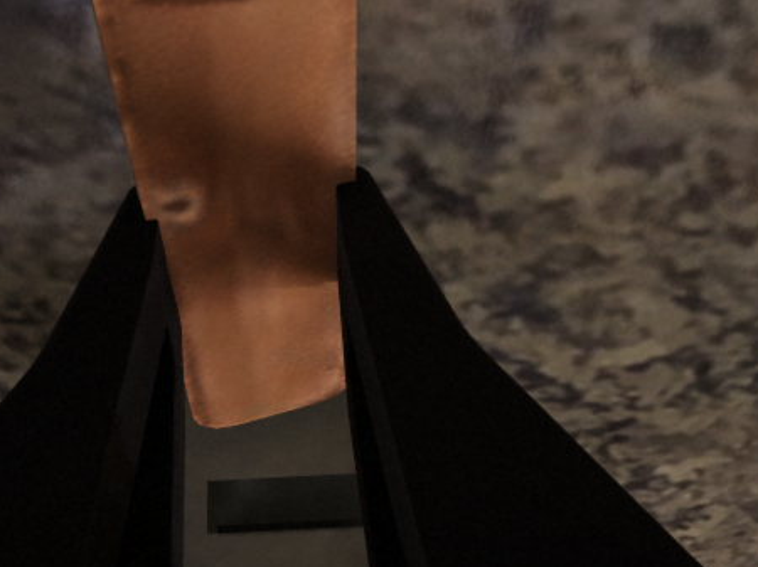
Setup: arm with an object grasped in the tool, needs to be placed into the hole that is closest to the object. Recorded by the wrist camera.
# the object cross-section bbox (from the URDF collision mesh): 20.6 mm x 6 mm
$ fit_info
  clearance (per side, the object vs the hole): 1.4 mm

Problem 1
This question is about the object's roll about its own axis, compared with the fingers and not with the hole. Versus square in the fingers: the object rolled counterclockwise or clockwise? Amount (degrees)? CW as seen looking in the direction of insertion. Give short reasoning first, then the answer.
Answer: Across its leading end, its midline runs from (204, 411) to (335, 375)
Square in the fingers, that would run from (202, 398) to (338, 389)
So it's rolled about 13° counterclockwise
So: 13 degrees counterclockwise
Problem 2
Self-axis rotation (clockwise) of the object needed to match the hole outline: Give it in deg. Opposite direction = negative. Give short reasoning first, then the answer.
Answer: Across its leading end, its midline runs from (204, 411) to (335, 375)
Matched to the hole, that would run from (202, 397) to (338, 390)
So it's rolled about 14° counterclockwise
So: 14
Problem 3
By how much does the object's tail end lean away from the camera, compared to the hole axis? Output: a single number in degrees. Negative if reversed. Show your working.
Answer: Leading end at (270, 393)
50 mm back along its center line: (240, 144)
If it were straight, that would be at (234, 112)
The difference has a component of 31.7 px towards the camera
At about 7.68 px/mm, that's 31.7 / 7.68 = 4.1 mm
Its tail end leans asin(4.1 / 50) = 5° that way, so its leading end points away from the camera
So: -5
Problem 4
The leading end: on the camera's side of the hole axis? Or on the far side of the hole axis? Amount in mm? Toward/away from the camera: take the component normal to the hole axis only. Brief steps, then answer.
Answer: Leading end at (270, 393), hole at (286, 503)
Gap along the axis ≈ 30.7 mm
Pushed straight in, it lands at (284, 506)
Its miss has a component of 2.5 px towards the camera
Scale that way ≈ 6.11 px/mm
Offset = 2.5 / 6.11 = 0.4 mm
So: 0.4 mm to the camera's side
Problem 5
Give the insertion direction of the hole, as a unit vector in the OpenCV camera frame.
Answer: [0.10, 0.57, 0.81]
